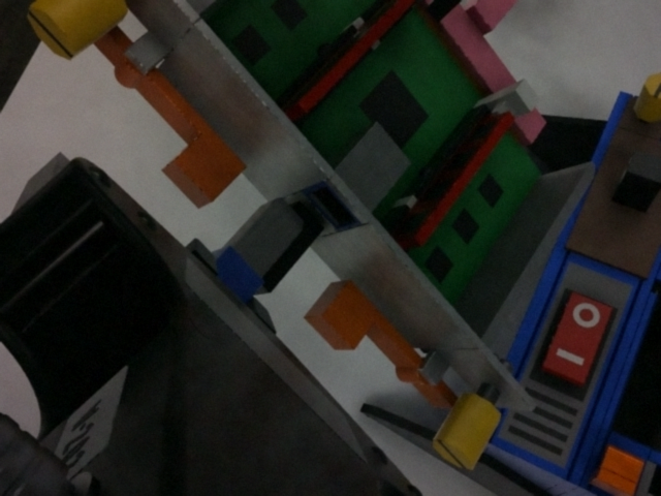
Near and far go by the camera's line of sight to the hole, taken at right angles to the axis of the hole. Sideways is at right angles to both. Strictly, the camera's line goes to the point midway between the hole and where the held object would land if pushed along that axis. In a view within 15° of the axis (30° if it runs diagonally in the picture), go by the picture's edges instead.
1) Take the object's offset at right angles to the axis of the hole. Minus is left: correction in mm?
9.0 mm
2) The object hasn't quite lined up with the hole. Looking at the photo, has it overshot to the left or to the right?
It has overshot to the left.
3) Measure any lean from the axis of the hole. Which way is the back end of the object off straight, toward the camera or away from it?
Toward the camera, by 2.1°.
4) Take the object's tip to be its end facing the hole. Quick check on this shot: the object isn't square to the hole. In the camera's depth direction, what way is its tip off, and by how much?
Away from the camera, 2.1°
